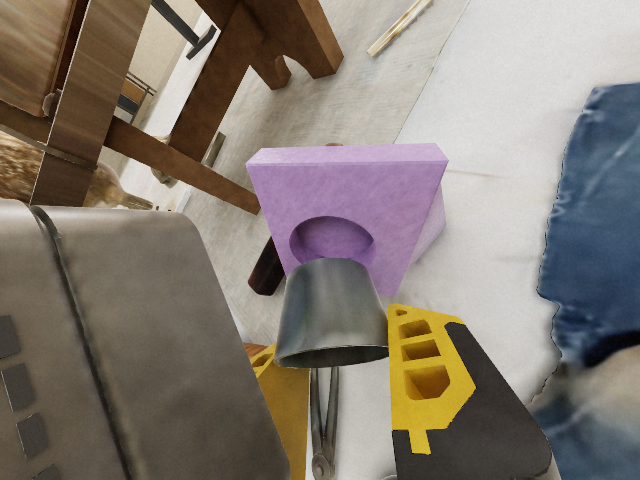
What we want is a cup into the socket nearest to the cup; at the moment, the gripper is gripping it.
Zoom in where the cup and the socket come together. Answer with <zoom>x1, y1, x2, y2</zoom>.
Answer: <zoom>220, 170, 450, 400</zoom>
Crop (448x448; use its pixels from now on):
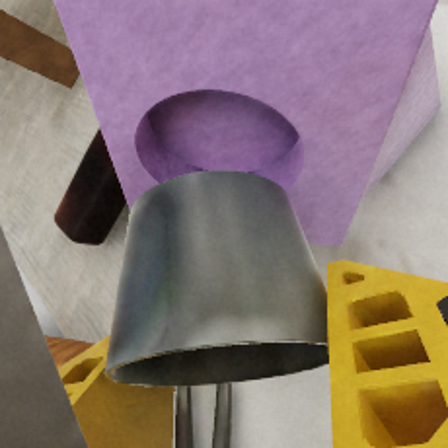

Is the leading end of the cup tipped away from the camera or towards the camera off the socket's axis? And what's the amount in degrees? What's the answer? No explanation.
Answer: towards, 4°

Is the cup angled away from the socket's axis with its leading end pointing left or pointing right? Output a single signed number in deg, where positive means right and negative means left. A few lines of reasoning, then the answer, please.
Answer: Leading end at (209, 212)
30 mm back along its center line: (220, 310)
If it were straight, that would be at (194, 306)
The difference has a component of 26.7 px right
At about 3.71 px/mm, that's 26.7 / 3.71 = 7.2 mm
Its back end leans asin(7.2 / 30) = 14° that way, so its leading end points left
So: -14

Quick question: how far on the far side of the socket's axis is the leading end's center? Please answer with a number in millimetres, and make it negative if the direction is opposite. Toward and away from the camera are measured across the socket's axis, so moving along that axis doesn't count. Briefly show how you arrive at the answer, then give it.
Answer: Leading end at (209, 212), socket at (216, 157)
Gap along the axis ≈ 17.5 mm
Pushed straight in, it lands at (216, 170)
Its miss has a component of 13.6 px away from the camera
Scale that way ≈ 1.85 px/mm
Offset = 13.6 / 1.85 = 7.4 mm
So: 7.4

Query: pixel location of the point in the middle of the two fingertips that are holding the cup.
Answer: (239, 301)

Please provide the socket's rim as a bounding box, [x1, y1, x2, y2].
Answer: [135, 89, 304, 206]

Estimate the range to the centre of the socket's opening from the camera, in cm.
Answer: 12.7 cm

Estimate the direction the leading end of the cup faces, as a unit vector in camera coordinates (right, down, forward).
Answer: [-0.07, -0.76, 0.64]

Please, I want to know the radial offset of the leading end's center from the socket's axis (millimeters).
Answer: 7.4 mm
